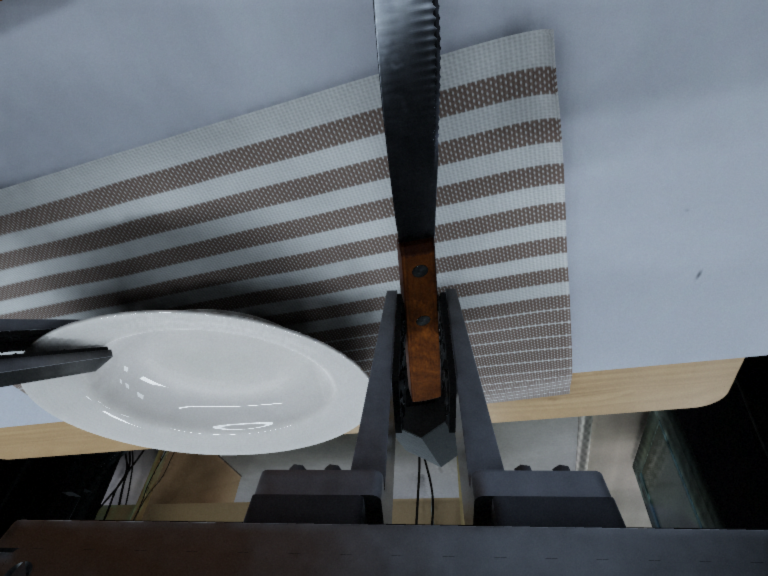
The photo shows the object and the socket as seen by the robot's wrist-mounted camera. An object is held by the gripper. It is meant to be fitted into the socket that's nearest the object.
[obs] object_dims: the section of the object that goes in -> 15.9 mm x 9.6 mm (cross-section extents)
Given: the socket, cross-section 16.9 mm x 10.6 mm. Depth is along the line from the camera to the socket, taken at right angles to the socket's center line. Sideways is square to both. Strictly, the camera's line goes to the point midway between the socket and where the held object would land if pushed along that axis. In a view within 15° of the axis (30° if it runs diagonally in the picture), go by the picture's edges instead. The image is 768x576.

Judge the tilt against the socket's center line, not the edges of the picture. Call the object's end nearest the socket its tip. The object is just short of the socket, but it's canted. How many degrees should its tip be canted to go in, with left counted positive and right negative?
-14°
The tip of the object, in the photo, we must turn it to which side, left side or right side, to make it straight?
right
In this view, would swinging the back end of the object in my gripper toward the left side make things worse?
No
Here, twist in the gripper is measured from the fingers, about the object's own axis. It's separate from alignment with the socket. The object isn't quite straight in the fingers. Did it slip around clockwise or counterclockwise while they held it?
It slipped around counterclockwise, 12 degrees.
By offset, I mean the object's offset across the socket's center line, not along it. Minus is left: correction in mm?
-2.8 mm
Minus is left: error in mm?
2.8 mm
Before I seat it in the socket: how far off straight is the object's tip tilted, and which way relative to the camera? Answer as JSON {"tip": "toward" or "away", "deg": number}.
{"tip": "away", "deg": 7}
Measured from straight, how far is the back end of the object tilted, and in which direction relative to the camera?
7°, toward the camera
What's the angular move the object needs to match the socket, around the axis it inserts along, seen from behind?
13 degrees clockwise
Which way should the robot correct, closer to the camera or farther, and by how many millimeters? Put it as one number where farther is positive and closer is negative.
+3.4 mm
